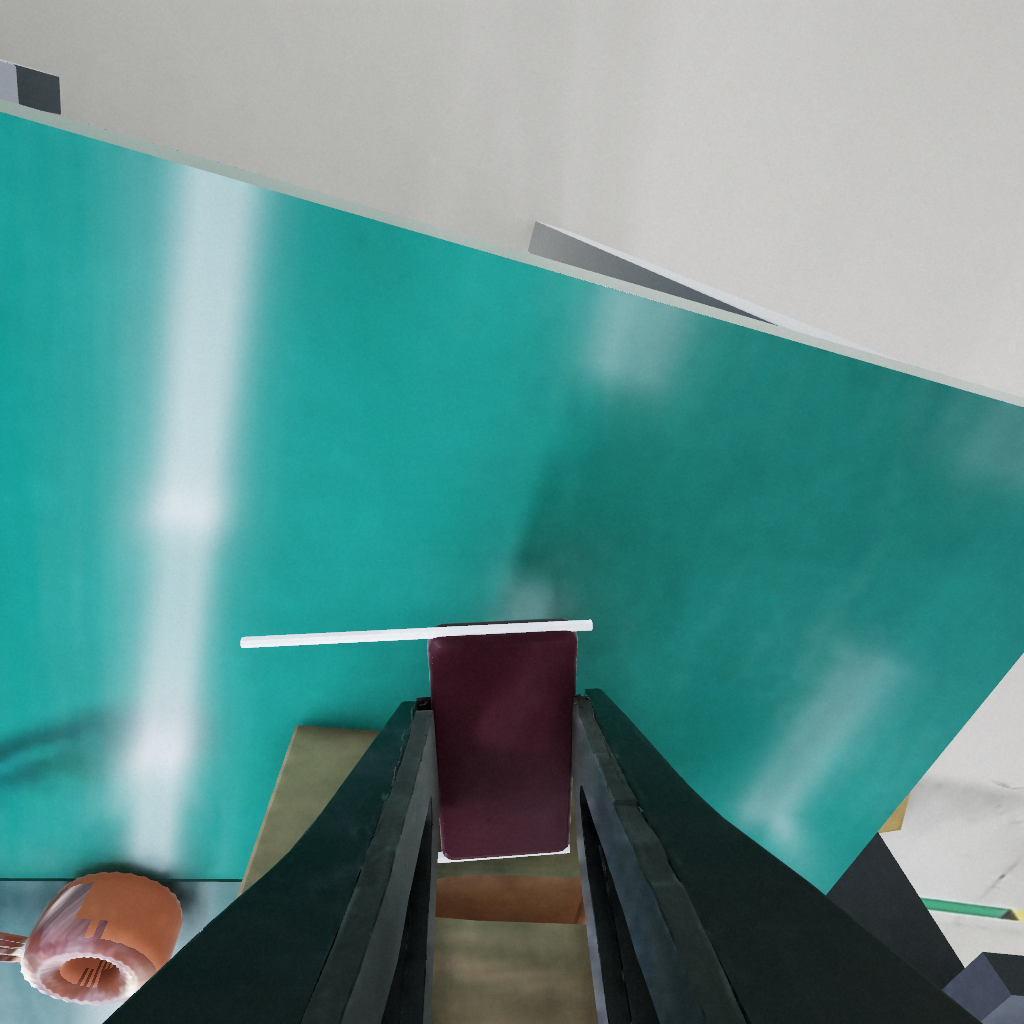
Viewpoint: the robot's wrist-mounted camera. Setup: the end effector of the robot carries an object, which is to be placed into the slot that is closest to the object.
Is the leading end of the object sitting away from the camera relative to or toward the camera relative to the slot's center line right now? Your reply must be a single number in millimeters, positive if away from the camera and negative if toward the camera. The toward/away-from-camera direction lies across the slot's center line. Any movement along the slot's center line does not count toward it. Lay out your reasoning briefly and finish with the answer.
Leading end at [437, 859], slot at [467, 895]
Gap along the axis ≈ 11.7 mm
Pushed straight in, it lands at [431, 901]
Its miss has a component of 11.3 px toward the camera
Scale that way ≈ 5.73 px/mm
Offset = 11.3 / 5.73 = 2.0 mm
Answer: -2.0
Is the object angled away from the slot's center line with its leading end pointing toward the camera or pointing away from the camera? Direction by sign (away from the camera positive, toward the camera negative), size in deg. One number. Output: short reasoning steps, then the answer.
Leading end at [437, 859]
30 mm back along its center line: [427, 707]
If it were straight, that would be at [456, 731]
The difference has a component of 22.2 px away from the camera
At about 5.13 px/mm, that's 22.2 / 5.13 = 4.3 mm
Its back end leans asin(4.3 / 30) = 8° that way, so its leading end points toward the camera
Answer: -8
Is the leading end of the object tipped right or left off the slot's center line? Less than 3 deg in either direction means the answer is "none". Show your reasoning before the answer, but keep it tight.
Leading end at [437, 859]
30 mm back along its center line: [427, 707]
If it were straight, that would be at [456, 731]
The difference has a component of 34.2 px left
At about 6.69 px/mm, that's 34.2 / 6.69 = 5.1 mm
Its back end leans asin(5.1 / 30) = 10° that way, so its leading end points right
Answer: right
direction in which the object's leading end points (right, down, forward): [0.02, 0.95, 0.31]
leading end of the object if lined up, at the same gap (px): [474, 854]
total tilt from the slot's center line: 13 deg
